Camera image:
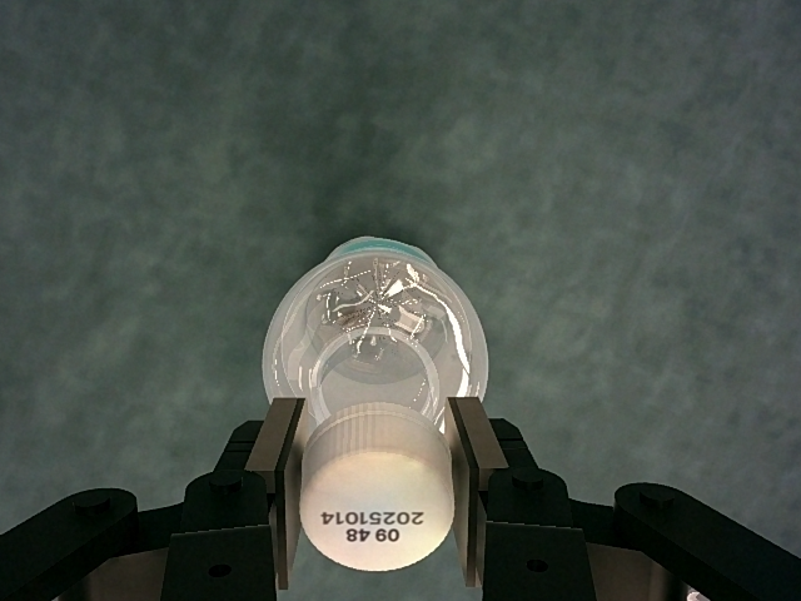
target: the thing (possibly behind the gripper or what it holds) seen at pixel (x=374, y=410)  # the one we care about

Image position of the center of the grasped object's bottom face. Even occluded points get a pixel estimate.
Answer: (377, 465)

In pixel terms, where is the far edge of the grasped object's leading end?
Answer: (375, 523)

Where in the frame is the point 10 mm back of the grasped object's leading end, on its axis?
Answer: (377, 497)

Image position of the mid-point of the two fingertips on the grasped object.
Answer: (376, 451)

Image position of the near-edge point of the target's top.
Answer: (375, 351)

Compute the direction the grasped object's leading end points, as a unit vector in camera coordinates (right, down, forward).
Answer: [-0.03, -0.42, 0.91]

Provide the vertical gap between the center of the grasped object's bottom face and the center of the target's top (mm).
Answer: 5.8

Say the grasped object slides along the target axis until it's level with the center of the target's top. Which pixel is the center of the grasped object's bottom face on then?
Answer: (377, 455)

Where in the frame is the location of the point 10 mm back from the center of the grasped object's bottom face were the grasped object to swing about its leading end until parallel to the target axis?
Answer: (376, 484)

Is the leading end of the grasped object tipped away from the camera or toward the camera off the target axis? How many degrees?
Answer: 17 degrees toward

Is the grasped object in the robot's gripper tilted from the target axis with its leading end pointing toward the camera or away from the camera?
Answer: Toward

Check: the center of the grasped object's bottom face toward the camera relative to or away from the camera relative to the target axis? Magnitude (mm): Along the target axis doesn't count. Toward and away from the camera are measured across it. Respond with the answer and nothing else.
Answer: 9.8 mm away
